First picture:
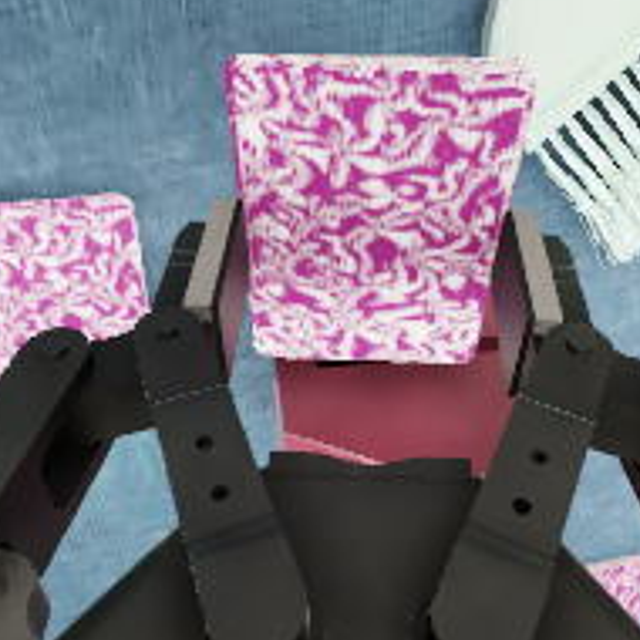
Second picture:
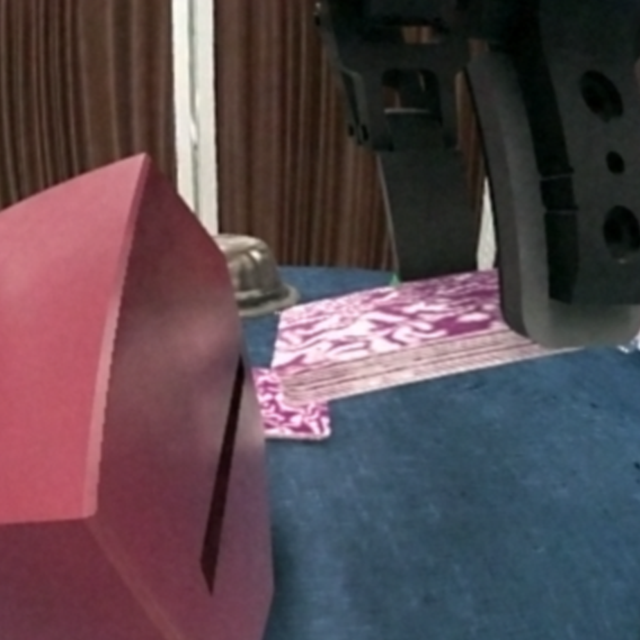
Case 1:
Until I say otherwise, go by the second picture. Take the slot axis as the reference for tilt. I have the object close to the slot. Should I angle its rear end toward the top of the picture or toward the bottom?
Bottom
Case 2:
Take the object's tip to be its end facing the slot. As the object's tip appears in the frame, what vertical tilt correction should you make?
Tip tilted up
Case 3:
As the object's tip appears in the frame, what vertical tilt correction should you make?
Tip tilted up
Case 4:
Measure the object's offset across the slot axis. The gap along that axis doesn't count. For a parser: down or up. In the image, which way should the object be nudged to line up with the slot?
down
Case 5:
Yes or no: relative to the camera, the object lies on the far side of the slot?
Yes
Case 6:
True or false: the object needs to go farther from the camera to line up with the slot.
False
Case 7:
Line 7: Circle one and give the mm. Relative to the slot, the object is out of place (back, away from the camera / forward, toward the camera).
Back, away from the camera, 11.5 mm
